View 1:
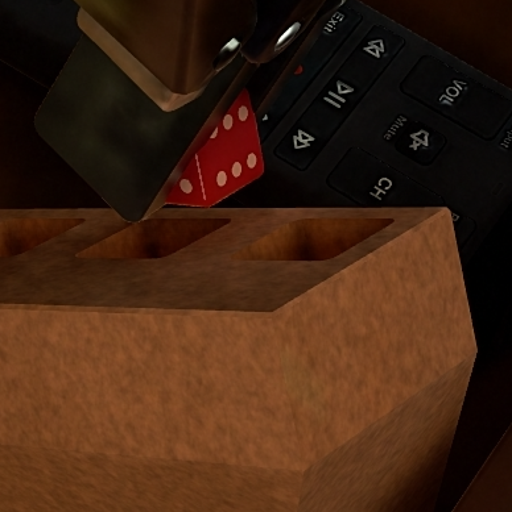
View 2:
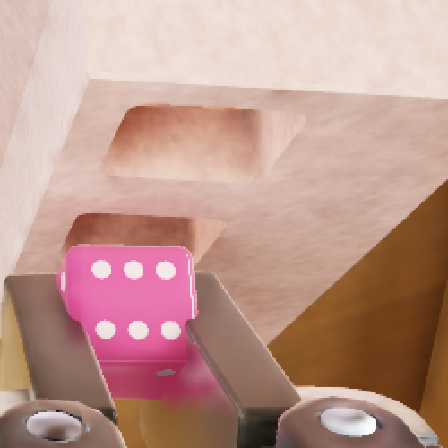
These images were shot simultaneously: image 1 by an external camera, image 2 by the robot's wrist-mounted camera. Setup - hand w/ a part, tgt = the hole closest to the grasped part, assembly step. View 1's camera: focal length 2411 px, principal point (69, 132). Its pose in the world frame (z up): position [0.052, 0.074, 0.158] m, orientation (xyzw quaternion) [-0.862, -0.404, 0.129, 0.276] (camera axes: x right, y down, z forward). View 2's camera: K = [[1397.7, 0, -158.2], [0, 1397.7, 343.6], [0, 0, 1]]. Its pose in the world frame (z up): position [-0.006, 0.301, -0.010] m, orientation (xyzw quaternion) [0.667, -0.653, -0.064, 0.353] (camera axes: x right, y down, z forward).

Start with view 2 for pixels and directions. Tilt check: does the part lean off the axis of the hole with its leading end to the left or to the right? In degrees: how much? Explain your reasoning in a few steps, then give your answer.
Leading end at (117, 266)
10 mm back along its center line: (123, 348)
If it were straight, that would be at (117, 350)
The difference has a component of 6.2 px to the right
At about 9.12 px/mm, that's 6.2 / 9.12 = 0.7 mm
Its tail end leans asin(0.7 / 10) = 4° that way, so its leading end points to the left
Answer: left, 4°
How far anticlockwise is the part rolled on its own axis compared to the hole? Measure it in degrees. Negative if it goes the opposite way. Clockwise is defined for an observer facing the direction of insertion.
-1
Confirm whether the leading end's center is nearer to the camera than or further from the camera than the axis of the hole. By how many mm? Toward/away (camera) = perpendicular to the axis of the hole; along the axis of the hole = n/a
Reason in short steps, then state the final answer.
View 2: leading end at (117, 266), hole at (138, 242)
View 1: leading end at (201, 189), hole at (153, 237)
Let g be the gap along the axis, d the offset away from view 2's camera, and s the offset to the right in view 2
s ≈ -2.4 mm
In view 2 it looks 2.6 mm out along the axis: 0.94 g + 0.35 d = 2.6
In view 1 it looks 8.0 mm across the axis (right is positive): -0.87 d - 0.5 s = 8.0
Solving: g = 5.7 mm, d = -7.8 mm
Answer: nearer, 7.8 mm
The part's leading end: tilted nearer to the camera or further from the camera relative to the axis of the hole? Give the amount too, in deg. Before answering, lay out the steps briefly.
If it were straight, the part would be seen about 70° from end-on
It's seen about 67° from end-on
Its tail end leans 70 - 67 = 3° nearer to the camera, so its leading end points further from the camera
Answer: further, 3°
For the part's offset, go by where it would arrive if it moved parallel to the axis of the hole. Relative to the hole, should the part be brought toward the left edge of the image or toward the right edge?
It should be brought toward the right edge.
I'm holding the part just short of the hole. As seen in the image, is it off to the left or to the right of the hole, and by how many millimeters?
To the left, 2.4 mm
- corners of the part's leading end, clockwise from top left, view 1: (132, 204), (192, 169), (270, 175), (210, 211)
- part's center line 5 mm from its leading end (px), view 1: (195, 156)
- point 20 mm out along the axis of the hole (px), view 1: (123, 103)
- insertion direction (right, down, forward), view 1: [0.22, 0.96, 0.20]
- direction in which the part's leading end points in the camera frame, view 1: [0.19, 0.94, 0.29]
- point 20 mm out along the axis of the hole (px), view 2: (139, 403)
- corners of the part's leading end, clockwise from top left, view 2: (67, 239), (194, 241), (162, 290), (45, 289)
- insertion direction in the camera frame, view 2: [0.05, -0.96, 0.28]
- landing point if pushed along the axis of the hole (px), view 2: (117, 218)
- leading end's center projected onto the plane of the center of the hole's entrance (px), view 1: (210, 229)
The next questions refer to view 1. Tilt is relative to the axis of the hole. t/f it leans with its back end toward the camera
true
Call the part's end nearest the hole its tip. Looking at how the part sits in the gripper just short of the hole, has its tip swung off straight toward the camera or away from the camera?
Its tip has swung 5° away from the camera.
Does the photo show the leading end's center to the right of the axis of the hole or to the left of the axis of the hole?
right
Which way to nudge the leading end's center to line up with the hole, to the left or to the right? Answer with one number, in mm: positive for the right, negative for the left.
-8.1
